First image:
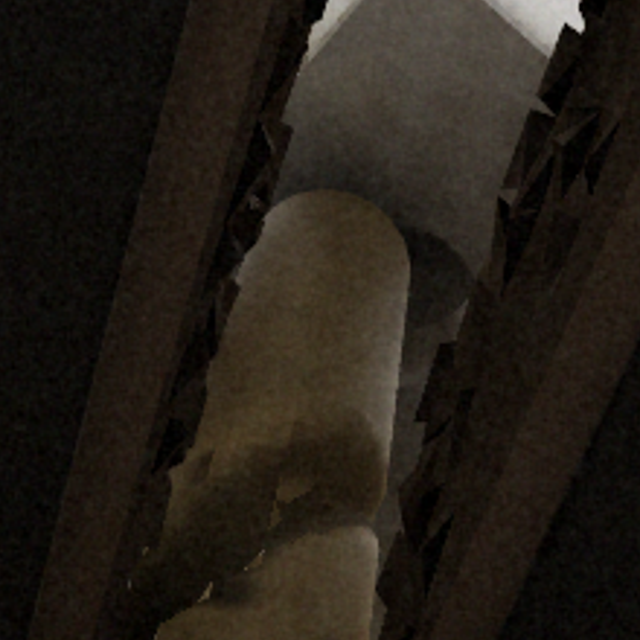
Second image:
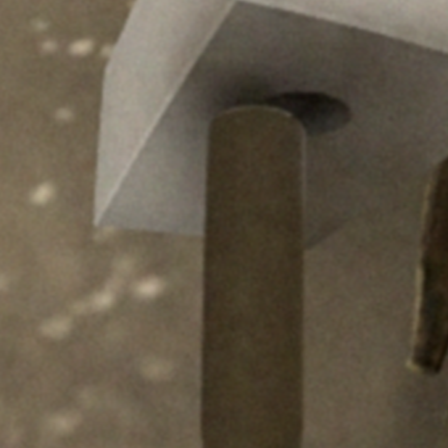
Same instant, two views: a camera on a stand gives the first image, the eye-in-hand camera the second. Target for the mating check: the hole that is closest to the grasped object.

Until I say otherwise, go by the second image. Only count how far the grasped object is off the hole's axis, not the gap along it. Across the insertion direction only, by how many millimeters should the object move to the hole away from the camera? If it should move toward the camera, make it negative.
+2.1 mm
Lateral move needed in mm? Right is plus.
4.9 mm
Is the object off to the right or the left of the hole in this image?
The left
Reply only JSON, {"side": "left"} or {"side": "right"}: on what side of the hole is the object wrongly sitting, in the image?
{"side": "left"}
